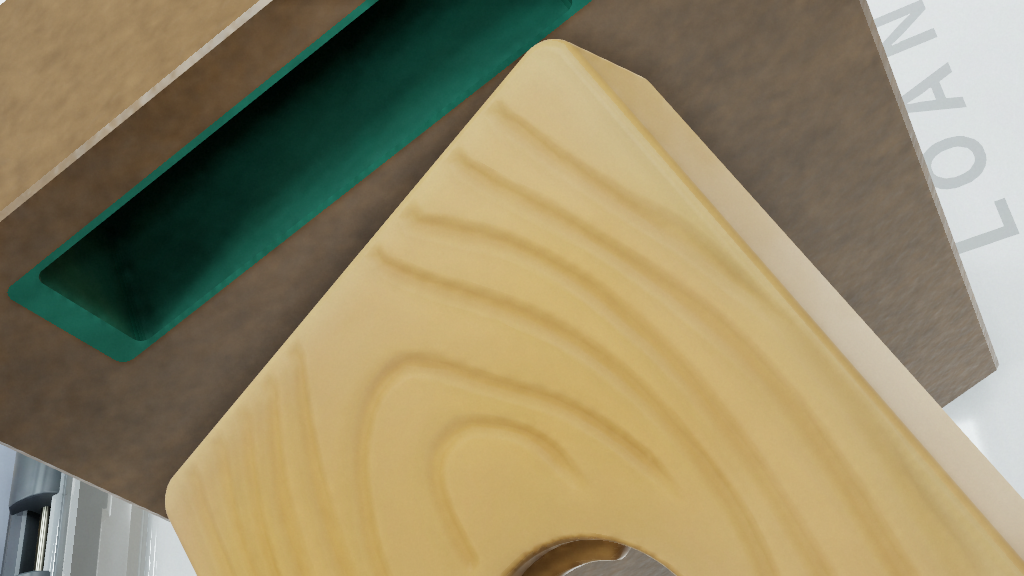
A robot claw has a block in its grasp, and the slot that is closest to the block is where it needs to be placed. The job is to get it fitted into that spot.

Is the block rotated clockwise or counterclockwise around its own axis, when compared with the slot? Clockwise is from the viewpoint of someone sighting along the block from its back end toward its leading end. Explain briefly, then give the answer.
Across its leading end, its midline runs from (208, 490) to (591, 42)
Matched to the slot, that would run from (140, 486) to (634, 81)
So it's rolled about 18° counterclockwise
So: Counterclockwise
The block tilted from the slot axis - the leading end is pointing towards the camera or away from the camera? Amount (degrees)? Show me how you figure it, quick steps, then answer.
Leading end at (380, 289)
10 mm back along its center line: (465, 415)
If it were straight, that would be at (439, 407)
The difference has a component of 23.7 px away from the camera
At about 10.56 px/mm, that's 23.7 / 10.56 = 2.2 mm
Its back end leans asin(2.2 / 10) = 13° that way, so its leading end points towards the camera
So: 13° towards
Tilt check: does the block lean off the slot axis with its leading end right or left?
Left
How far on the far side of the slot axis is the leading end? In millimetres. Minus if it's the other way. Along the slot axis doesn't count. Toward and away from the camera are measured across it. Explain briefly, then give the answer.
Leading end at (380, 289), slot at (309, 138)
Gap along the axis ≈ 16.0 mm
Pushed straight in, it lands at (306, 138)
Its miss has a component of 1.3 px towards the camera
Scale that way ≈ 11.38 px/mm
Offset = 1.3 / 11.38 = 0.1 mm
So: -0.1
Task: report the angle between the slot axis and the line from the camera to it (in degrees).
39
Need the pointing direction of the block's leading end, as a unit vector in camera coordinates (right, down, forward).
[-0.53, -0.72, 0.44]
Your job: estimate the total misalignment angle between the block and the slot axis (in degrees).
14
